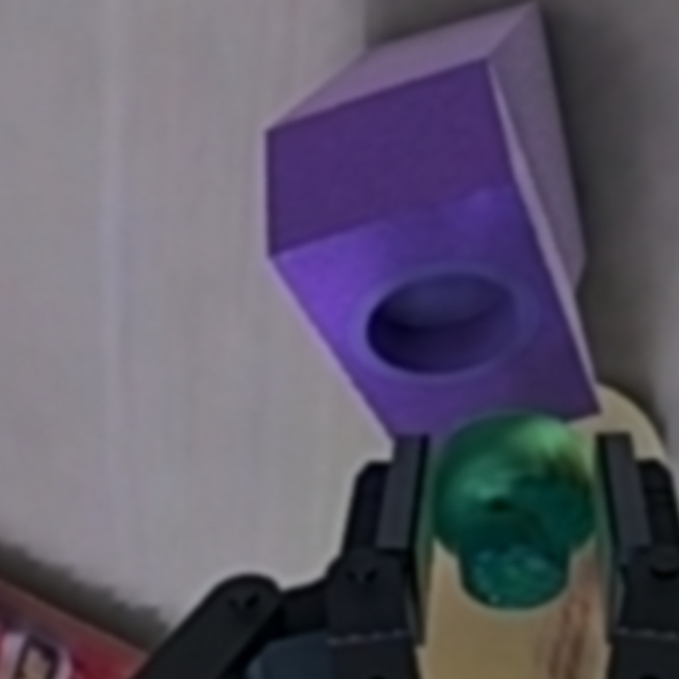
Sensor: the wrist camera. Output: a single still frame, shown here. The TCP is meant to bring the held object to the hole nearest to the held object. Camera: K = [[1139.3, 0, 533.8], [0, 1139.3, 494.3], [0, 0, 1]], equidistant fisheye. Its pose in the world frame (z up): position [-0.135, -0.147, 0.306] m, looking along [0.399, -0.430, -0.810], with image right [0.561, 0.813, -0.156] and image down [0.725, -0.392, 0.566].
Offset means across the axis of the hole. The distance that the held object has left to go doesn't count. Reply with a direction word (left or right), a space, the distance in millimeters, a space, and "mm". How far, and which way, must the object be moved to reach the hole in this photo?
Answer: left 9.1 mm
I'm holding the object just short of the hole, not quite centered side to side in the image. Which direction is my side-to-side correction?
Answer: Leftward.
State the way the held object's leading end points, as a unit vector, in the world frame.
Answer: [-0.31, 0.00, -0.95]
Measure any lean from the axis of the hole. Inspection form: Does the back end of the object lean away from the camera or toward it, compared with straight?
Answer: The back end leans 11° toward the camera.
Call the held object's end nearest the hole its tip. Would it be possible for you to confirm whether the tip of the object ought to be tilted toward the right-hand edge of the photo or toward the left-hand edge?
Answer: It ought to be tilted toward the left-hand edge.
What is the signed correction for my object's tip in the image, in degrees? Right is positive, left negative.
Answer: -7°
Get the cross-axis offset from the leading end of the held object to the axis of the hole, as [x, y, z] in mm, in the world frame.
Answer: [-4.5, -7.4, 2.8]
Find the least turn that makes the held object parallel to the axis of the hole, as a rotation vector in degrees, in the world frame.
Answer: [-1, 13, 0]
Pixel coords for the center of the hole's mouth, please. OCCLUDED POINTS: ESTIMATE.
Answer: [444, 326]
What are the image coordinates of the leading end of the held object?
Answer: [513, 464]
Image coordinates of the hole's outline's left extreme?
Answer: [366, 340]
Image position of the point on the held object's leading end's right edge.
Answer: [592, 458]
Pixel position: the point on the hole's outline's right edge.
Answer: [522, 312]
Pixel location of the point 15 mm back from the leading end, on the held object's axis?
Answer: [514, 523]
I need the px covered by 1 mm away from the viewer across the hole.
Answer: 2.9
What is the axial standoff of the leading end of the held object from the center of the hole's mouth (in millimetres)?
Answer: 37.0
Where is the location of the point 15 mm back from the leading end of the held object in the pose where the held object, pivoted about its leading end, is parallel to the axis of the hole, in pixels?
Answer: [525, 530]
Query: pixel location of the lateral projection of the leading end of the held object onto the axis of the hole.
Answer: [467, 470]
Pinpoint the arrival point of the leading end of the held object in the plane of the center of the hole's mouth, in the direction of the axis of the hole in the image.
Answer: [486, 321]
